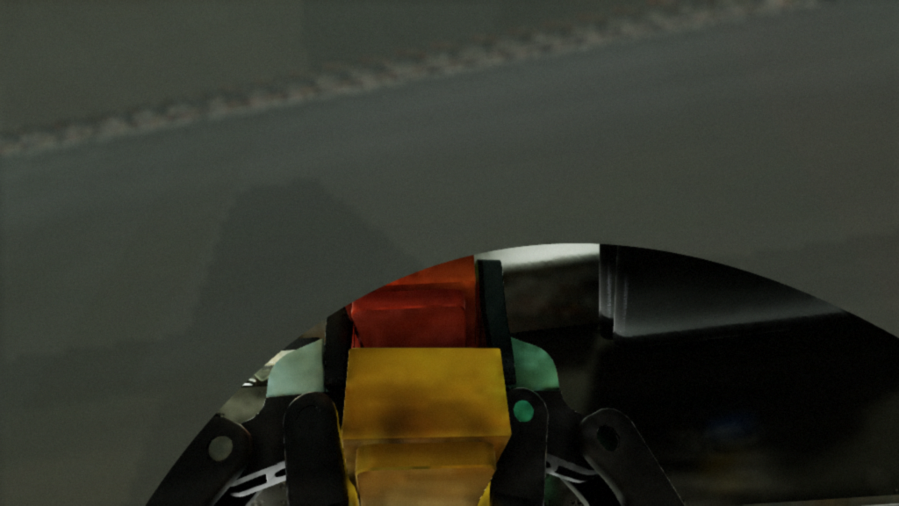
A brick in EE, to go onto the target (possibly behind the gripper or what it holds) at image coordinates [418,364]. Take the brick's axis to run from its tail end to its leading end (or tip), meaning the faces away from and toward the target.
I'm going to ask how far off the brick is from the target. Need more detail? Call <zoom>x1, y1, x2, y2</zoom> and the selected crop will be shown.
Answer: <zoom>200, 156, 550, 506</zoom>
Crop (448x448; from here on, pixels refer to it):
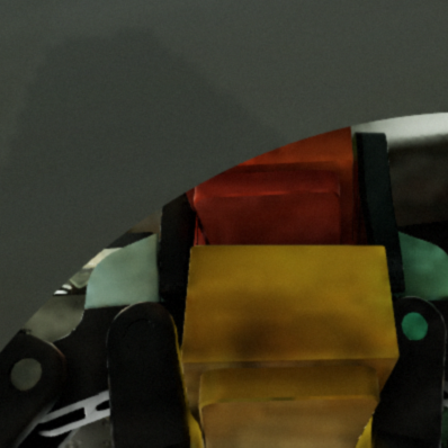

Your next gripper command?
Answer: Twist the brick 8 deg counterclockwise, as seen from its tail end. Then guide it straight on.

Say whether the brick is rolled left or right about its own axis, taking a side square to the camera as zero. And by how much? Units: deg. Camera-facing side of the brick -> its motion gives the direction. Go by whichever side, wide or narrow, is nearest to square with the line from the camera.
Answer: 3 deg right

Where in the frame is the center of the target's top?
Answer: (279,266)

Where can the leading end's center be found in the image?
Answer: (279,322)

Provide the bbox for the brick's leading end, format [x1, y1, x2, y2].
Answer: [190, 243, 385, 378]

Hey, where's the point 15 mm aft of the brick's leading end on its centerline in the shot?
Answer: (280,400)

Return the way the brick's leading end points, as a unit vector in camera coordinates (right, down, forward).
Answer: [-0.06, -0.76, 0.64]

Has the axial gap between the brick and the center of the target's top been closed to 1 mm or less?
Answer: No

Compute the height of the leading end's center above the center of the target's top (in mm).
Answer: 12.1

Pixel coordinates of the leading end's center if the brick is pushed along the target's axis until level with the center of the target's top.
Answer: (280,267)

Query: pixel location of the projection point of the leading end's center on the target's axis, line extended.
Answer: (279,322)

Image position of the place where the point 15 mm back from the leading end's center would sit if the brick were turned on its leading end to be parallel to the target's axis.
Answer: (278,401)
